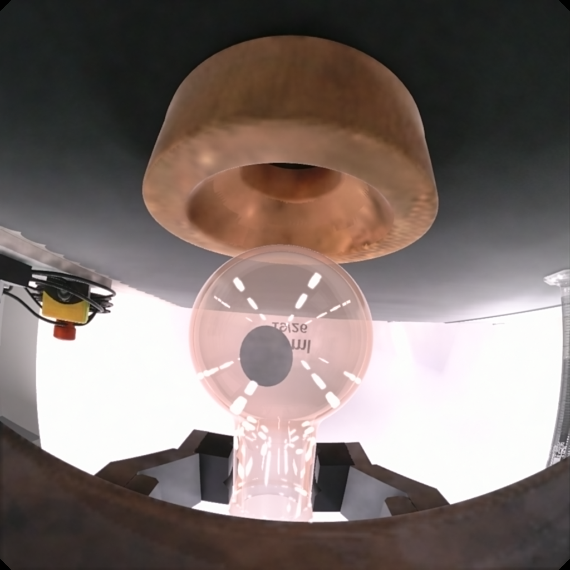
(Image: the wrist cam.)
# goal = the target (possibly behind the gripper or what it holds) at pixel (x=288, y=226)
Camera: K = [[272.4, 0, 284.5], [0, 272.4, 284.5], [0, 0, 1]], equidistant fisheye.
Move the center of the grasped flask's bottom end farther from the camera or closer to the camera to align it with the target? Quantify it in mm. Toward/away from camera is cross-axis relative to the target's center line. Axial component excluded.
closer, 6.2 mm

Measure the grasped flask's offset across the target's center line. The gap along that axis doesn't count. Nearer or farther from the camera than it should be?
farther

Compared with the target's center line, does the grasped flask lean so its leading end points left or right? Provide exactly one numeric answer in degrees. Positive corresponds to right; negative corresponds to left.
-0.5

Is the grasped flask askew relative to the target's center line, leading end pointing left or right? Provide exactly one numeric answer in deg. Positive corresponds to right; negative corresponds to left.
-0.5

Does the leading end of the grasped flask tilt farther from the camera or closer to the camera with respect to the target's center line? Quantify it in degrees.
closer, 1.8°

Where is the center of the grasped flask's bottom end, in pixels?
(285, 249)

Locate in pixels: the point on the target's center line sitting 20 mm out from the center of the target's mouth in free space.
(283, 299)

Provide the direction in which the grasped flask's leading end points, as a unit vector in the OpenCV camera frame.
[0.05, -0.99, 0.16]

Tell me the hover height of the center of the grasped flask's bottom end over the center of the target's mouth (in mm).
4.5 mm

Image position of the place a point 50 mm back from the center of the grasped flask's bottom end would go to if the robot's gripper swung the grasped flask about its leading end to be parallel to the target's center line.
(274, 423)
